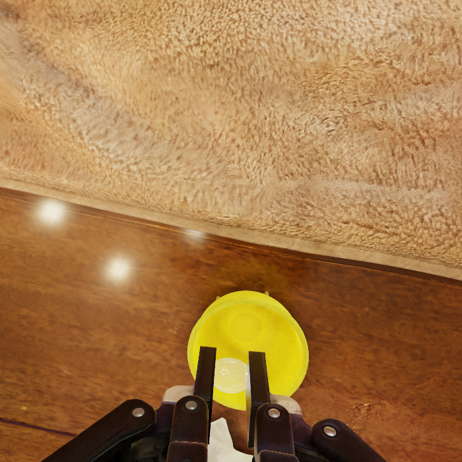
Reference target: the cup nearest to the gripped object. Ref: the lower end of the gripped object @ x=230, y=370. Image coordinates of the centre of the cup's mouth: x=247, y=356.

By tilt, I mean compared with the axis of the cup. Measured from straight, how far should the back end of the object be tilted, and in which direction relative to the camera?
14°, toward the camera
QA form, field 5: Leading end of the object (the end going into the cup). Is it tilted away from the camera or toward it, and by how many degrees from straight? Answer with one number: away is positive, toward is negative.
-14°
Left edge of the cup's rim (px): x=192, y=354
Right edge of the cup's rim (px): x=303, y=359
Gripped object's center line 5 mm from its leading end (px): x=230, y=379
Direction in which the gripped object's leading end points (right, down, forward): [0.09, -0.41, 0.91]
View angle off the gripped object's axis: 45 deg
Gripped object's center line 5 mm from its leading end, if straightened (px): x=230, y=376
